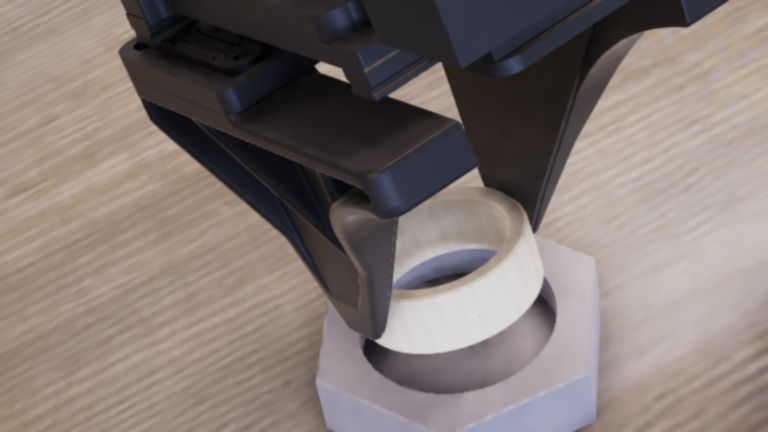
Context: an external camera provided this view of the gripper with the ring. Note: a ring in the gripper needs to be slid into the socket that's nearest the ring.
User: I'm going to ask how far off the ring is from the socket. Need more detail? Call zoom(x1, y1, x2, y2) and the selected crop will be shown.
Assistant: zoom(260, 92, 600, 432)
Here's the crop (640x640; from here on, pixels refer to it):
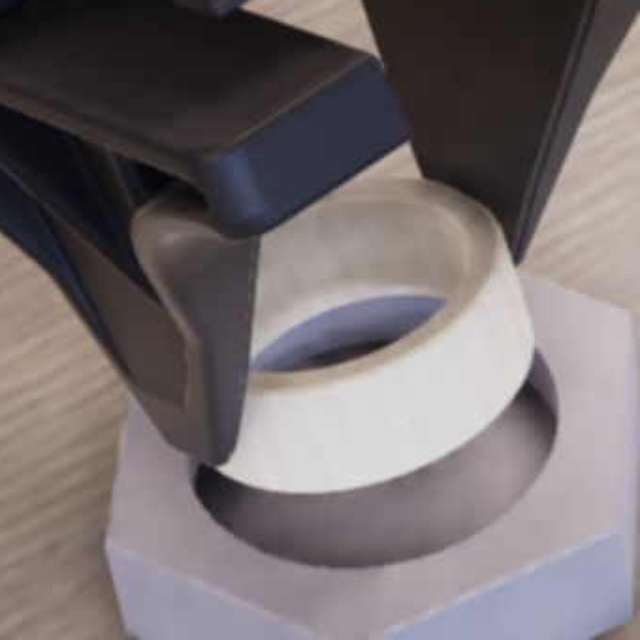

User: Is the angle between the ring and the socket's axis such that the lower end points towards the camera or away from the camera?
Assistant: Towards

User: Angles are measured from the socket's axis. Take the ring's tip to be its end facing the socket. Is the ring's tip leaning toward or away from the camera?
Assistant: It's leaning toward the camera.

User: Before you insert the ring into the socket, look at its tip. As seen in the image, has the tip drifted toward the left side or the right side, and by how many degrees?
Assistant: The right side, 6 degrees

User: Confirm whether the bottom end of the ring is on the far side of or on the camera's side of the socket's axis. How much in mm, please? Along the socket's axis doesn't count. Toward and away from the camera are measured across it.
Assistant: 0.0 mm
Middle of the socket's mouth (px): (370,424)
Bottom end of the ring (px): (361,380)
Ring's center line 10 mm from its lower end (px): (339,313)
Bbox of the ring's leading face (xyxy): [192, 271, 534, 494]
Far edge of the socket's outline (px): (345,293)
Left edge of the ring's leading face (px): (191,429)
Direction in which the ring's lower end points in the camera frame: [0.28, 0.80, 0.54]
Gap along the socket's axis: 7.8 mm
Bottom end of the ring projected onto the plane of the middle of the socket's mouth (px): (370,424)
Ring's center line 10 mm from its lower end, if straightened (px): (350,321)
